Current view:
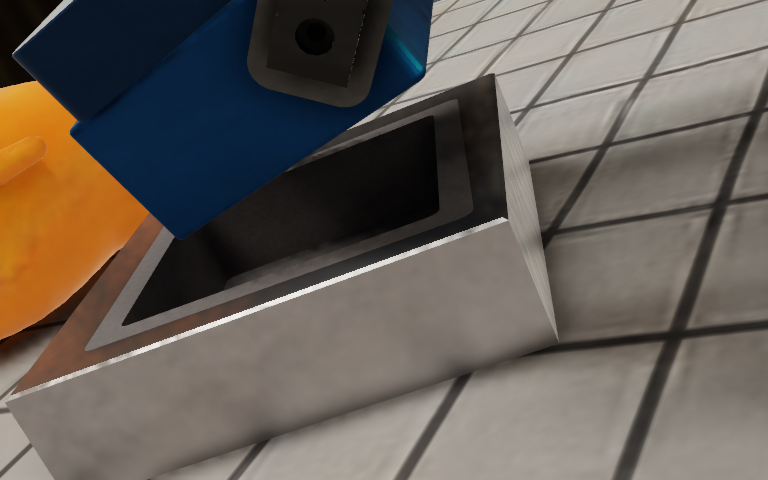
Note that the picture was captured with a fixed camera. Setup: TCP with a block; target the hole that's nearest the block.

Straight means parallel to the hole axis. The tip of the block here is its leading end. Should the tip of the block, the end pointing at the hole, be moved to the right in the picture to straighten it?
No
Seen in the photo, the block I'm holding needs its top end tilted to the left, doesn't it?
No
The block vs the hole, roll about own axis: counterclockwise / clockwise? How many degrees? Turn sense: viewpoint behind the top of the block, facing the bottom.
clockwise, 8.0 degrees
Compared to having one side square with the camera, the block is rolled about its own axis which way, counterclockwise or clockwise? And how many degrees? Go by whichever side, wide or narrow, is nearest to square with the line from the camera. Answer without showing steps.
clockwise, 25.2 degrees
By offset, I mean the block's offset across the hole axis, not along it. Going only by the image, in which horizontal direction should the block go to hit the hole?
Leftward
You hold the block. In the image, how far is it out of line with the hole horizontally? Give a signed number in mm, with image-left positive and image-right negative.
-15.6 mm
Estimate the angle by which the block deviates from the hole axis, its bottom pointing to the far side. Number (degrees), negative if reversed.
+3.3
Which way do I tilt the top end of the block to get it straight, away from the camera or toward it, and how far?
Away from the camera, 3.3 degrees
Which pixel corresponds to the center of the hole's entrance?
(294,210)
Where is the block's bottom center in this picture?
(317,95)
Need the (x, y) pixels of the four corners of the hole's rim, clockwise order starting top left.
(192,208), (444,109), (437,213), (108,334)
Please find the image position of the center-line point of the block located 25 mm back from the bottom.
(240,8)
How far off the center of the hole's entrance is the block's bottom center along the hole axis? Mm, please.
21.0 mm
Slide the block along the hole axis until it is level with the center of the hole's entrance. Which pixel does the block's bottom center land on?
(356,179)
